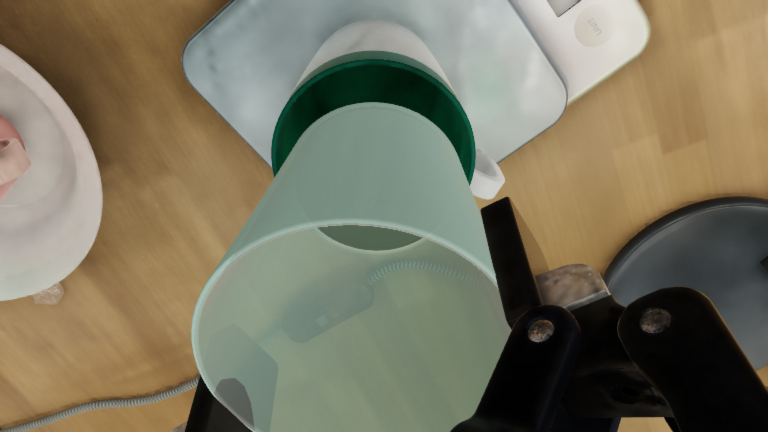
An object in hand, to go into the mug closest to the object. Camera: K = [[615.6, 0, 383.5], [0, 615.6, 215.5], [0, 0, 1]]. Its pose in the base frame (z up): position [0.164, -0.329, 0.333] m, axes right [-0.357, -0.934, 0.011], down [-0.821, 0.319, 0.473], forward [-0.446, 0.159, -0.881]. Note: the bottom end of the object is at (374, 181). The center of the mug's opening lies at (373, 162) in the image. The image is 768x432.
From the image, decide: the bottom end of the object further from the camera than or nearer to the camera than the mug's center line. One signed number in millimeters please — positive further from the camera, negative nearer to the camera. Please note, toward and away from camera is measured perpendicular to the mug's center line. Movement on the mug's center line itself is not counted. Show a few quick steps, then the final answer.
Leading end at (374, 181), mug at (373, 162)
Gap along the axis ≈ 16.9 mm
Pushed straight in, it lands at (375, 161)
Its miss has a component of 0.3 px nearer to the camera
Scale that way ≈ 2.53 px/mm
Offset = 0.3 / 2.53 = 0.1 mm
So: -0.1
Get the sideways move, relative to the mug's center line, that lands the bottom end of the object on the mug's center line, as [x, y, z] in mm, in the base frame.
[0.1, 0.5, 0.0]
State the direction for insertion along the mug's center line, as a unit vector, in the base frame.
[0.00, 0.00, -1.00]
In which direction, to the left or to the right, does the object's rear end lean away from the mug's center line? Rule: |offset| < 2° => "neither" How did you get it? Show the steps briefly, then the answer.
Leading end at (374, 181)
50 mm back along its center line: (366, 272)
If it were straight, that would be at (374, 260)
The difference has a component of 8.2 px to the left
At about 3.71 px/mm, that's 8.2 / 3.71 = 2.2 mm
Its rear end leans asin(2.2 / 50) = 3° that way, so its leading end points to the right
So: left
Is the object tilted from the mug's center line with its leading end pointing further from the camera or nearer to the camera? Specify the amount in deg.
nearer, 5°
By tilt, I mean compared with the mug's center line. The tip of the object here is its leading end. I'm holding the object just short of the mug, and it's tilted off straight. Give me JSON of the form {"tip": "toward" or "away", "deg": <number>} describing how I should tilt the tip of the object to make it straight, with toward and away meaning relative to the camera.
{"tip": "away", "deg": 5}
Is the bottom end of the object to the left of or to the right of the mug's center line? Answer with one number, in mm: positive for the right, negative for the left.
+0.5
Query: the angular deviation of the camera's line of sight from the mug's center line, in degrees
23°
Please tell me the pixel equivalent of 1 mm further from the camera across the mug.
2.5
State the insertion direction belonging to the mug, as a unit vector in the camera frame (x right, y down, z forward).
[-0.01, -0.47, 0.88]
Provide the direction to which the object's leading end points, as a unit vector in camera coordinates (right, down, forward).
[0.03, -0.54, 0.84]
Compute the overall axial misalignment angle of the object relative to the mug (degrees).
5°
